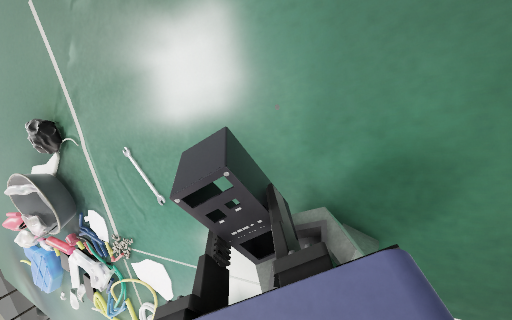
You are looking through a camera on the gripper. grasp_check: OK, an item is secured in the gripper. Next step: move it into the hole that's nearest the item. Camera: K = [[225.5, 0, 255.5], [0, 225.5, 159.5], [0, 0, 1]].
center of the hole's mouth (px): (297, 256)
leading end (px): (273, 232)
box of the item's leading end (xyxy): [251, 203, 300, 265]
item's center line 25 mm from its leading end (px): (258, 217)
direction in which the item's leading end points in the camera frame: [0.51, 0.65, 0.56]
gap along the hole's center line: 19.4 mm
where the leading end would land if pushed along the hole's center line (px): (286, 242)
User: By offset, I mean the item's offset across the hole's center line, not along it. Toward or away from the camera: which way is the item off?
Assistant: Away from the camera
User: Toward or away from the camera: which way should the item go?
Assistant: Toward the camera
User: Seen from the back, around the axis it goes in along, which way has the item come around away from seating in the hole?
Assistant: Counterclockwise
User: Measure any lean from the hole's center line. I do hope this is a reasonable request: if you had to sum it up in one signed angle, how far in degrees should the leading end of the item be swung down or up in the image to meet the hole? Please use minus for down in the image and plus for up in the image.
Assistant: +4°
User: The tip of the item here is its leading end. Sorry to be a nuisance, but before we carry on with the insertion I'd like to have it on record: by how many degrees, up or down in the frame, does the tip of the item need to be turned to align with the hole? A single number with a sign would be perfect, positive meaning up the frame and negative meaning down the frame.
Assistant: +4°
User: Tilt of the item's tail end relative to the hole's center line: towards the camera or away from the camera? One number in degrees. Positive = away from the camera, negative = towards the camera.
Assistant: -7
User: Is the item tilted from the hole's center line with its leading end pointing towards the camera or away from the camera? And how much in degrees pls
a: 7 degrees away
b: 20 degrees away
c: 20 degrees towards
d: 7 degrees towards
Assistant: a
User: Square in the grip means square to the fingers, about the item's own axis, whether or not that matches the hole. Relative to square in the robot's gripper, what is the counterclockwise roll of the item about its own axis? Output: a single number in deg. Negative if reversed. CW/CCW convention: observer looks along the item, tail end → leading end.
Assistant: 0
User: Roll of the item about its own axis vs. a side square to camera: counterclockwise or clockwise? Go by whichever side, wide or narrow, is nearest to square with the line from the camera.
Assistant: clockwise
